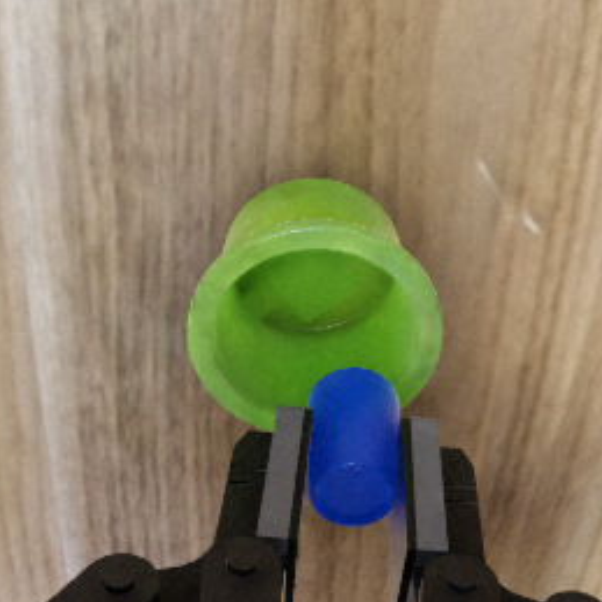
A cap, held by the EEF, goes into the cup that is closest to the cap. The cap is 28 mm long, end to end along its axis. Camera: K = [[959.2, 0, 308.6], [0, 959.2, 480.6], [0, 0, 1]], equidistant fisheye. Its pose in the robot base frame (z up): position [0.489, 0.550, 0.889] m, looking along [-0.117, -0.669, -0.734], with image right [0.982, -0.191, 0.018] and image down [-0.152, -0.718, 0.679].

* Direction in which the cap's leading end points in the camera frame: [0.04, -0.66, 0.75]
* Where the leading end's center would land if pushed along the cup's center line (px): [351, 384]

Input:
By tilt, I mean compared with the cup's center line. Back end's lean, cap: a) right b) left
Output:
b

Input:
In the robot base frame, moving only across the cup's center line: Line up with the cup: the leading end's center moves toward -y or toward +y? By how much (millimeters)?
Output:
+y, 12.3 mm
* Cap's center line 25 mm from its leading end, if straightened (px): [360, 488]

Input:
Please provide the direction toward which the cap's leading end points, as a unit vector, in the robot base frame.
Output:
[0.05, -0.03, -1.00]

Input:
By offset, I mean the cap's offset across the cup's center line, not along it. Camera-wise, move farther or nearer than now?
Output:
Nearer

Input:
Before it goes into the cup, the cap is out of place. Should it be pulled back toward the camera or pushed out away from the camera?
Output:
Pulled back
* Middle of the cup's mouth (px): [315, 341]
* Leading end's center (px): [353, 404]

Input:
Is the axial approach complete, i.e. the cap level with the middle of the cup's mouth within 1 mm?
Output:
No

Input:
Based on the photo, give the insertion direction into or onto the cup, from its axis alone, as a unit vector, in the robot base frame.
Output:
[0.00, 0.00, -1.00]
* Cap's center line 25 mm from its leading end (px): [353, 486]
